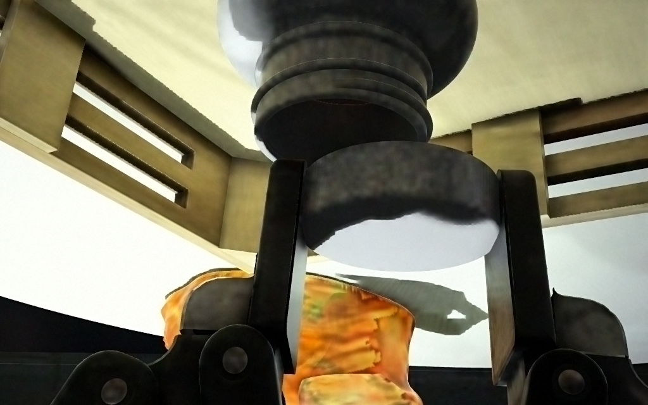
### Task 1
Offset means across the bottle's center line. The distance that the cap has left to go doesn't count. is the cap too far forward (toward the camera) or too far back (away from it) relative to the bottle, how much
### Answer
too far back, 7.4 mm
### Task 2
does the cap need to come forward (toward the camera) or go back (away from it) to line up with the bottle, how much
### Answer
forward, 7.4 mm
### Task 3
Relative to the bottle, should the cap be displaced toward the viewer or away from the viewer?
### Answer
Toward the viewer
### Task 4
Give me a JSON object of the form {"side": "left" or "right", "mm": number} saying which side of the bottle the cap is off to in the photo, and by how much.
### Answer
{"side": "right", "mm": 12.4}
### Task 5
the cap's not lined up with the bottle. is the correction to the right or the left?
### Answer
to the left
